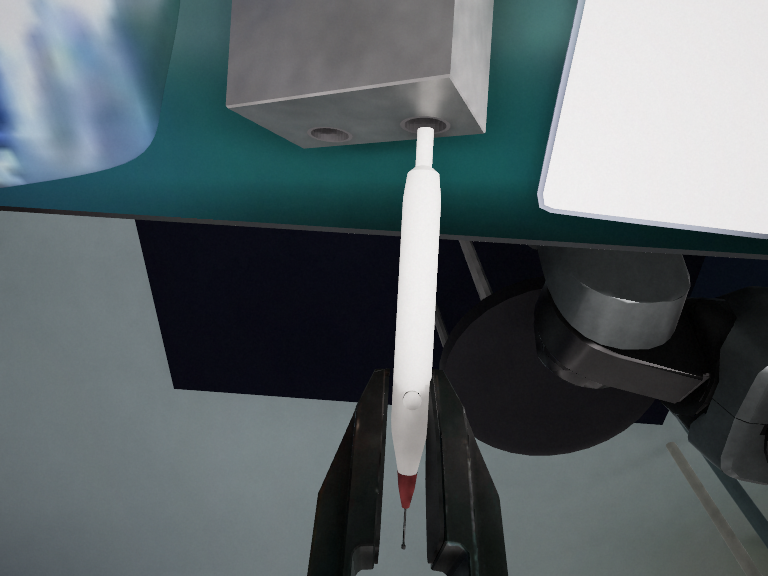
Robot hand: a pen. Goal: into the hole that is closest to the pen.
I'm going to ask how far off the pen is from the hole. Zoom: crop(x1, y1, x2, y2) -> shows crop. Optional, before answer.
crop(360, 90, 570, 300)
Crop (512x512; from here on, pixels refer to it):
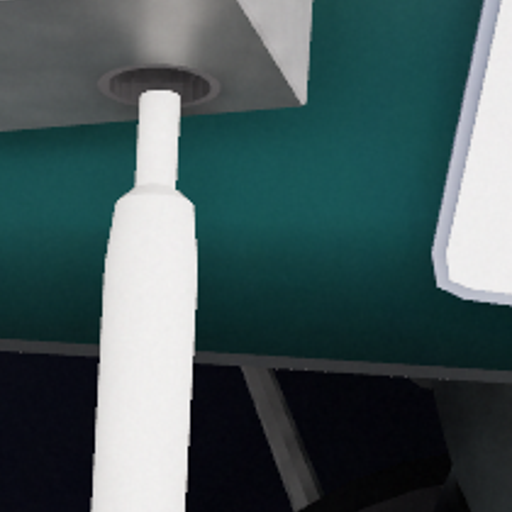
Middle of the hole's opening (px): (158, 87)
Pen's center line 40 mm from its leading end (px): (143, 404)
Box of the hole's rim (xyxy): [107, 67, 210, 105]
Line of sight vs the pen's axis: 70 degrees
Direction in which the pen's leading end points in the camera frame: [0.06, -1.00, 0.01]
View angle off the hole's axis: 70 degrees
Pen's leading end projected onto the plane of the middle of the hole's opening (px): (161, 81)
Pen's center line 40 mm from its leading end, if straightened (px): (141, 404)

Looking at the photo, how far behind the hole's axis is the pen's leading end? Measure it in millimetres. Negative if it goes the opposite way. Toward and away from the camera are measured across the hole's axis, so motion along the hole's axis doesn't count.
-2
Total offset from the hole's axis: 2 mm
